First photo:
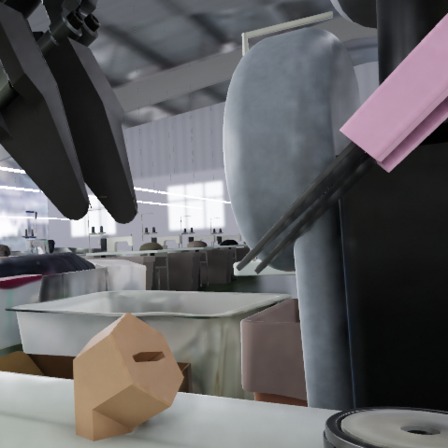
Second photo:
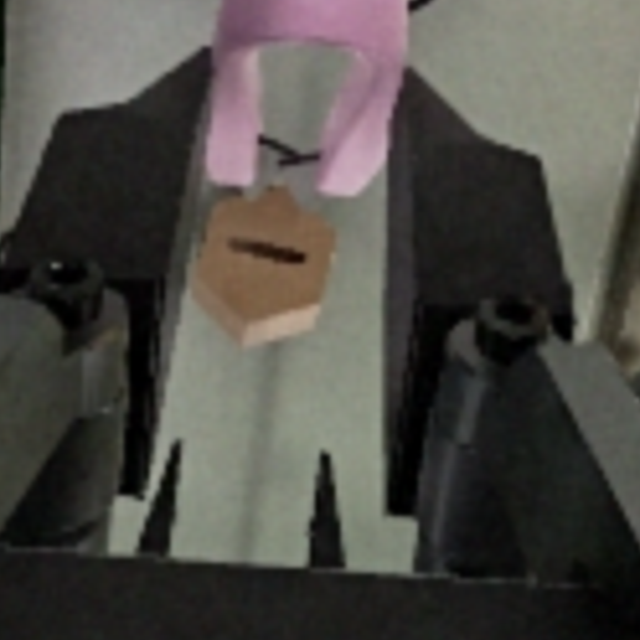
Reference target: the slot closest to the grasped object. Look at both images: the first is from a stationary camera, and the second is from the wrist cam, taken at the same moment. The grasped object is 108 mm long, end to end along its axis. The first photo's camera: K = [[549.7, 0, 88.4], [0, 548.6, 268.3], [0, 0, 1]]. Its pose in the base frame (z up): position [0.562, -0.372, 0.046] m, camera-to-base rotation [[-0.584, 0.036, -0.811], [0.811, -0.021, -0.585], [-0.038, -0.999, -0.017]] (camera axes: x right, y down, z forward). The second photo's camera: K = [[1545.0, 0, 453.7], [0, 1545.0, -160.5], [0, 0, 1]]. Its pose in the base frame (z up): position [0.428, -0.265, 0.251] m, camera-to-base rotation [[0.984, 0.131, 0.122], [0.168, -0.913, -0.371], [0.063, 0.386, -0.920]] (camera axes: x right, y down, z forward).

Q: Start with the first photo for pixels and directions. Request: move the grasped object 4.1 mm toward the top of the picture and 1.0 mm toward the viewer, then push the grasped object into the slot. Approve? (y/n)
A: No. That move goes the wrong way. Swing the grasped object's back end 10.6° toward the bottom of the picture and 2.8° toward the viewer, pivoting on its leading end. Shift the grasped object 4.1 mm toward the bottom of the picture and 1.0 mm toward the viewer. Then push it straight in.

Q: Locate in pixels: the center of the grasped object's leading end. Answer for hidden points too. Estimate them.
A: (246, 270)

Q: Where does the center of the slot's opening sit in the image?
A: (149, 356)

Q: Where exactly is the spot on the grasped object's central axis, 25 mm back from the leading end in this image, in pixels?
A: (329, 188)

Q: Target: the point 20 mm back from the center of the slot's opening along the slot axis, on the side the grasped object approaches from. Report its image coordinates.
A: (209, 317)

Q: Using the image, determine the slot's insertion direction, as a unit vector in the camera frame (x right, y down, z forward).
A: [-0.66, 0.55, 0.50]

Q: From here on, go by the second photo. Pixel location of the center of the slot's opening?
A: (267, 251)

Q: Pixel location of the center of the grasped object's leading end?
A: (278, 203)

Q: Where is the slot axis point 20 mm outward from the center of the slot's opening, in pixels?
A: (276, 210)

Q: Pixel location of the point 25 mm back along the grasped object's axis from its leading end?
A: (285, 171)

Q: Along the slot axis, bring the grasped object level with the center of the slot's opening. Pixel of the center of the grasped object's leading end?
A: (262, 273)

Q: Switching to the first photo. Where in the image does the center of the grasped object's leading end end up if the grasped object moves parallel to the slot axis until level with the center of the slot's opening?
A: (142, 342)

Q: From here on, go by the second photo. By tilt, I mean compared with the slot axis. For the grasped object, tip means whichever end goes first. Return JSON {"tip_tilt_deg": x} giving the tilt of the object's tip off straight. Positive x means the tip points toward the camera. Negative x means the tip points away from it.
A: {"tip_tilt_deg": -11.0}

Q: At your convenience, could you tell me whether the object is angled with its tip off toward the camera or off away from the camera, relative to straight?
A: Away

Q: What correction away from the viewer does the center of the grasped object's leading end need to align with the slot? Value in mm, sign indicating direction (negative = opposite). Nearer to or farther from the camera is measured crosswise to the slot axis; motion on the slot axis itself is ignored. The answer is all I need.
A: +4.2

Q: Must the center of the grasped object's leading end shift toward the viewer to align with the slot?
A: No
